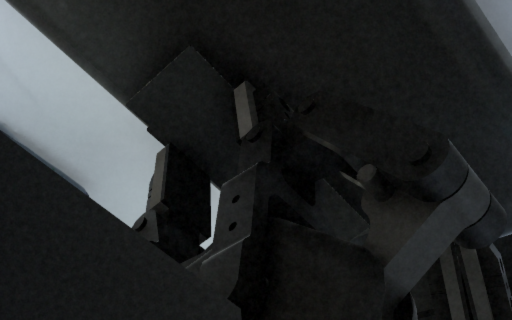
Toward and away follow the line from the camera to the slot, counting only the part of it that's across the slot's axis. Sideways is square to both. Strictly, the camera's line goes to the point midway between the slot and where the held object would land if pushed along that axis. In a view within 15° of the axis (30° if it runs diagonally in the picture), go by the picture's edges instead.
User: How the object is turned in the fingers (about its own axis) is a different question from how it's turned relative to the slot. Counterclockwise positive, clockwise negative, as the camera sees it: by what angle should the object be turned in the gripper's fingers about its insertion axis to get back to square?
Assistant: -2°
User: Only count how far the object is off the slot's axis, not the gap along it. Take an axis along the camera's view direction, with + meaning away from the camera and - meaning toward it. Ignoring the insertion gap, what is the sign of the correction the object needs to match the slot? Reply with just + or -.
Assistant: -
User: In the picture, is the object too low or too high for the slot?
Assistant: It's too low in the picture.
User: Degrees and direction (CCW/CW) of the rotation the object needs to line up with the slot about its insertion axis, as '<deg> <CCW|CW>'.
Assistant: 20 CW
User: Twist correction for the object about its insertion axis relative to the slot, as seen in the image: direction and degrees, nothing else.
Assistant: clockwise 20°
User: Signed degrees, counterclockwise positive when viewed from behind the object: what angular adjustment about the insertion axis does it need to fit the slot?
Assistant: -20
